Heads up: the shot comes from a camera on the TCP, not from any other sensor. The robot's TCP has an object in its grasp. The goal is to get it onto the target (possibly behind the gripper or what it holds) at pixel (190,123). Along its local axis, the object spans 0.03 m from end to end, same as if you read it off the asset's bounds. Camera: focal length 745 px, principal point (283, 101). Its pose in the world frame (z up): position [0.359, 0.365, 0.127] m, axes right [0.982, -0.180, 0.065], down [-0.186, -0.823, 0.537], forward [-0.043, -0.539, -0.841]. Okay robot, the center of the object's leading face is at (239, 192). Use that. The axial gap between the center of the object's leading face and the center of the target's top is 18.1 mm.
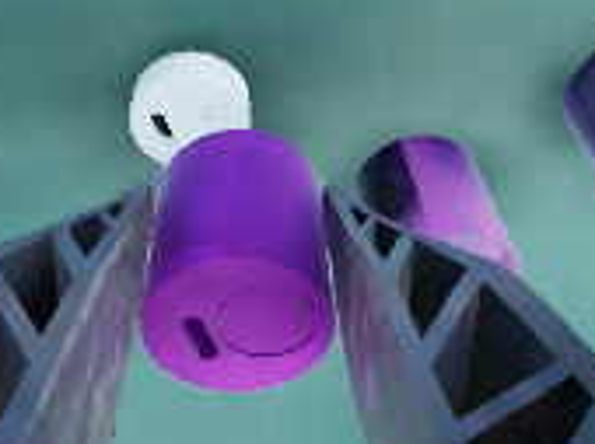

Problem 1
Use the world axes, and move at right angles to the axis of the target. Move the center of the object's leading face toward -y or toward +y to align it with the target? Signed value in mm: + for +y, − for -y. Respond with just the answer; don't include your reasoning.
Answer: 4.2
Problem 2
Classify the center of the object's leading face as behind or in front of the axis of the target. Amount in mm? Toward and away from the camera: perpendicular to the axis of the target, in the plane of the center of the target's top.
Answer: Behind, 2.0 mm
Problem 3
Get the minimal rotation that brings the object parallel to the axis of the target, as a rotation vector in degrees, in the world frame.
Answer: [0, 1, 0]
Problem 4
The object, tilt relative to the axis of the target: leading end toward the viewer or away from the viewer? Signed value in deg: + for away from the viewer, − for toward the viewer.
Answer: 0.2
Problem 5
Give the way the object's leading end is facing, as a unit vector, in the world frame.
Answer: [0.02, -0.01, -1.00]
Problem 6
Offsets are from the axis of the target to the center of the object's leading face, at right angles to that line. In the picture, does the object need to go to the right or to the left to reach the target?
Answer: It needs to go to the left.
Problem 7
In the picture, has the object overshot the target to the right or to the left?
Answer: It has overshot to the right.
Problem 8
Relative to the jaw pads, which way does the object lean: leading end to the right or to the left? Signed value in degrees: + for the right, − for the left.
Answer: -0.6
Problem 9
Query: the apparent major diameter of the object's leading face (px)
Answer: 158 px
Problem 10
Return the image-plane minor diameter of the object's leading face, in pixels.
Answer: 122 px
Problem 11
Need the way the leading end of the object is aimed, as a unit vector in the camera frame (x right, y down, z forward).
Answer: [-0.05, -0.53, 0.84]
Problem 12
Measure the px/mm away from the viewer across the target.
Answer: 4.3
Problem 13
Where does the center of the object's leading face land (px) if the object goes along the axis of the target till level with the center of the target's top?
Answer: (237, 133)
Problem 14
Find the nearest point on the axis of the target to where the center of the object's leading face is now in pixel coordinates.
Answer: (186, 182)
